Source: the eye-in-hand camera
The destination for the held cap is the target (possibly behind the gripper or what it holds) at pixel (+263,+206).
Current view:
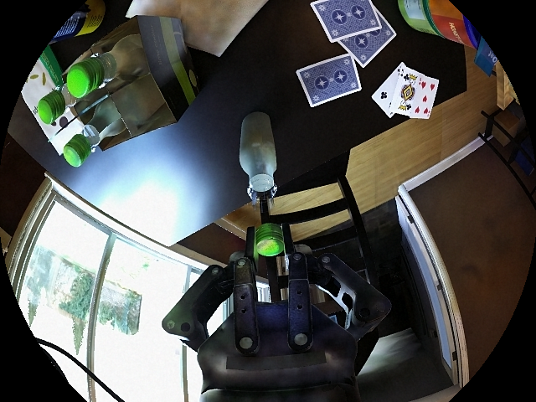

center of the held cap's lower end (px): [268, 232]
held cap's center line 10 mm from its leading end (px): [269, 241]
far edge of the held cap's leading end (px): [269, 241]
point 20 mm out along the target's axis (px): [264, 224]
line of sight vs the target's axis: 51°
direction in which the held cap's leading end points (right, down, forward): [-0.07, -0.62, 0.78]
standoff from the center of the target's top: 21.1 mm
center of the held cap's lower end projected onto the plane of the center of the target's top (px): [267, 213]

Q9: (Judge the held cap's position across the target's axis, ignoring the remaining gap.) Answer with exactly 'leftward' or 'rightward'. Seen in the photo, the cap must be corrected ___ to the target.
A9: leftward

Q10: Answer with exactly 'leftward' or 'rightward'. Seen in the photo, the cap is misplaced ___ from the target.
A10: rightward

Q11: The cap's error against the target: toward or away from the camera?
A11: Away

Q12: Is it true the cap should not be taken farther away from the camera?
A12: Yes

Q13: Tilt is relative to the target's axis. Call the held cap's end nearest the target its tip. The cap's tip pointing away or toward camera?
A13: away

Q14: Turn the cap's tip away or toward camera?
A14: toward
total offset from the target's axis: 12.7 mm
